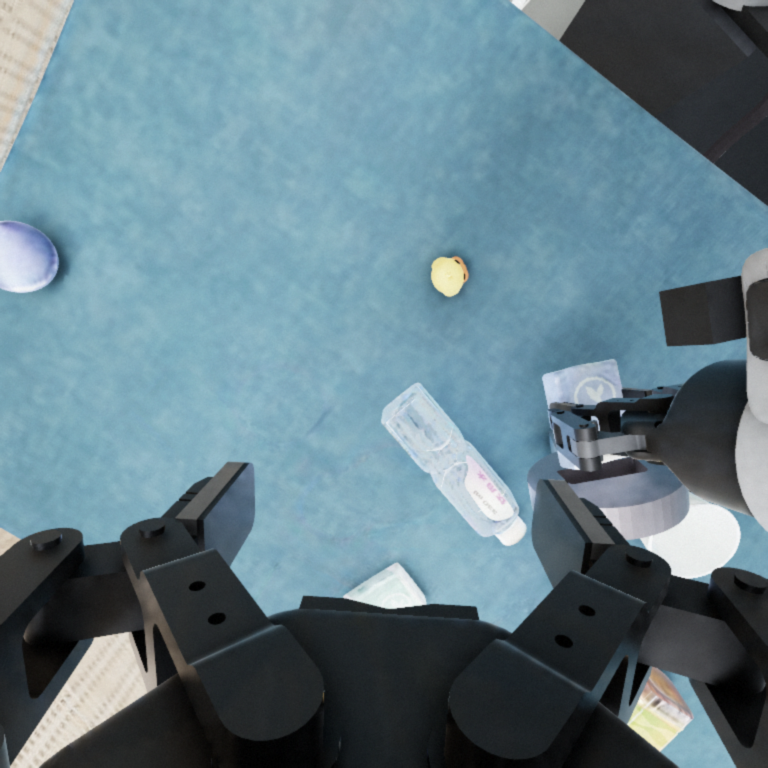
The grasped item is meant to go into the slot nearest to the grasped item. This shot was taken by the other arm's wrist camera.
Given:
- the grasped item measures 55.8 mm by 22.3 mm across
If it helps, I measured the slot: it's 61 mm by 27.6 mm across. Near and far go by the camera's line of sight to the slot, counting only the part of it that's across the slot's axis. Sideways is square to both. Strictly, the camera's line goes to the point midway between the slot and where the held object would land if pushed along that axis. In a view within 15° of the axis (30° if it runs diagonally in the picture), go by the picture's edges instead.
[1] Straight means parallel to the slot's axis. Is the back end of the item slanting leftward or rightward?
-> It slants leftward.

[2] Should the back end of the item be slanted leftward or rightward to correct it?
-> It should be slanted rightward.

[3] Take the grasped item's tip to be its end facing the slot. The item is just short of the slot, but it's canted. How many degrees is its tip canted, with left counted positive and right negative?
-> -6°

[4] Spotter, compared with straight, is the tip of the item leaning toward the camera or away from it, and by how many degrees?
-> Toward the camera, 15°

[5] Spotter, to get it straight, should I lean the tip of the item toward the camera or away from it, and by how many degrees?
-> Away from the camera, 15°
